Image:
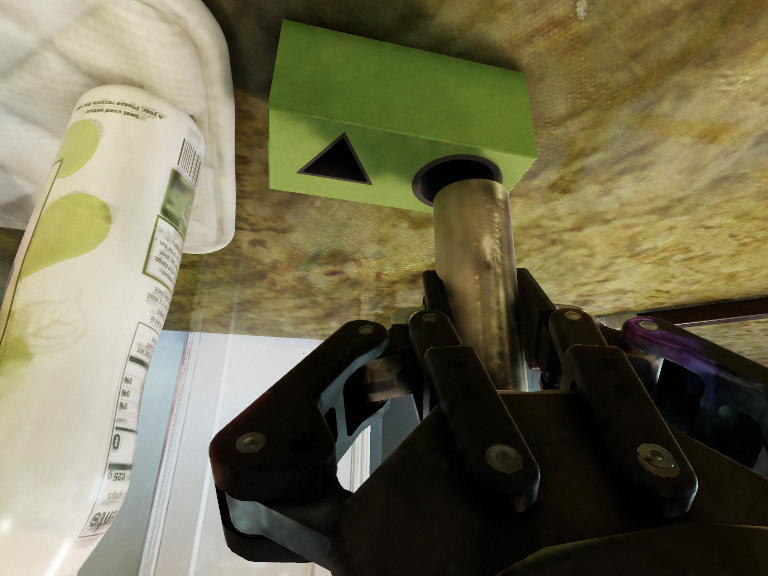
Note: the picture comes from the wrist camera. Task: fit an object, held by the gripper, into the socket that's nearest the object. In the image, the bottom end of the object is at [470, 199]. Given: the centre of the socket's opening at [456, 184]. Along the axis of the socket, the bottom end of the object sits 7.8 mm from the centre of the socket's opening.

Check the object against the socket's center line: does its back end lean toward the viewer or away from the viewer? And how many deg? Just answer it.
Away, 4°

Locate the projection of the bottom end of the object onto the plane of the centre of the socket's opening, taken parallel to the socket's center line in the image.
[469, 183]

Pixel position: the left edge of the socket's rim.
[418, 188]

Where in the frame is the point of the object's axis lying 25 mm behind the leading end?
[474, 255]

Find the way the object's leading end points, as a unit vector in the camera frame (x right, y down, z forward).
[0.01, -0.94, 0.35]

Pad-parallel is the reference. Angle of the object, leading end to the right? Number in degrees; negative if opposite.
1

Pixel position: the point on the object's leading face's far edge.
[471, 217]
